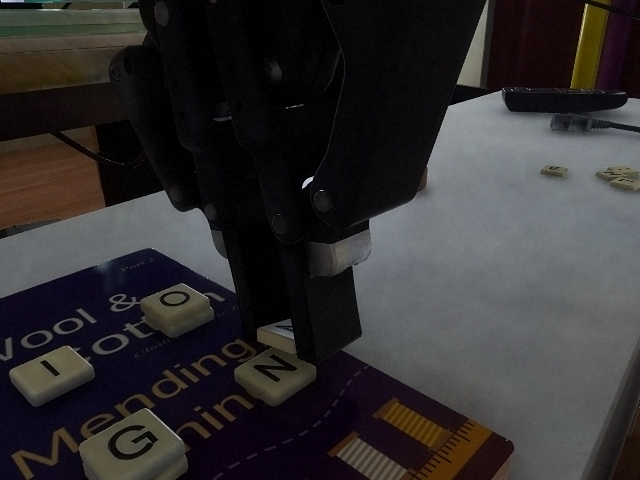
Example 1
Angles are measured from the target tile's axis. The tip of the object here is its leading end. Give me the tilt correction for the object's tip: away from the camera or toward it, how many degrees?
Away from the camera, 15°
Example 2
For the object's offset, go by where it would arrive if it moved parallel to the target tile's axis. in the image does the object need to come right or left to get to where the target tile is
left
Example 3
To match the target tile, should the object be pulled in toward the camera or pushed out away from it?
Pulled in
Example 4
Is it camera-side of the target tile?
No.
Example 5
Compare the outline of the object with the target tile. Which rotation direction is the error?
Clockwise
